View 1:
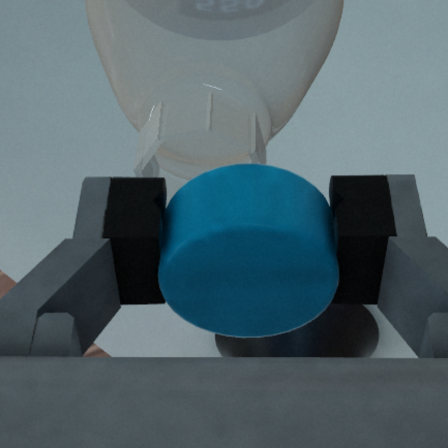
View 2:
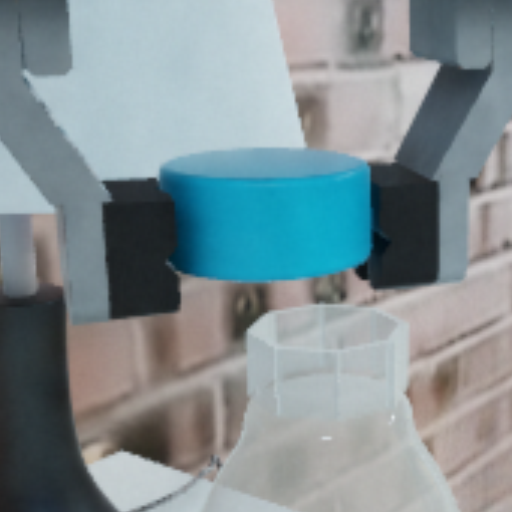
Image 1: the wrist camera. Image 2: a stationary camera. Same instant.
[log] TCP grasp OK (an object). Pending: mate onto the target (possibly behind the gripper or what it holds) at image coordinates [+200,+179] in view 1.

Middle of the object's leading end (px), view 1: (247, 223)
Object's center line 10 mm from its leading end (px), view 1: (248, 264)
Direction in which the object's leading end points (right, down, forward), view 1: [0.04, -0.74, 0.67]
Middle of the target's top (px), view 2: (328, 326)
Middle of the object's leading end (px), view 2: (270, 258)
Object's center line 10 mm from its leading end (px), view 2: (267, 194)
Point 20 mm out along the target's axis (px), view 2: (327, 204)
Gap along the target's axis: 12 mm
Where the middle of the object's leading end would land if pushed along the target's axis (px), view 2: (271, 332)
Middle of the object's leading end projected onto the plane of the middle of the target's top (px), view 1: (248, 178)

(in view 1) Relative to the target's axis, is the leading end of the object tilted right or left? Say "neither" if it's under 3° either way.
neither

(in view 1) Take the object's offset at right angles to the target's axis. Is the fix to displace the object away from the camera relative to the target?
Yes

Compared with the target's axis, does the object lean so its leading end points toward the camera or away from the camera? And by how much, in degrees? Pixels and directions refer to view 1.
1° toward

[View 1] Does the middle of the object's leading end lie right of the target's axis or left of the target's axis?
Right

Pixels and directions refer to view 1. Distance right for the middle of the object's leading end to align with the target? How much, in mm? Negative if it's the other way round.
-9
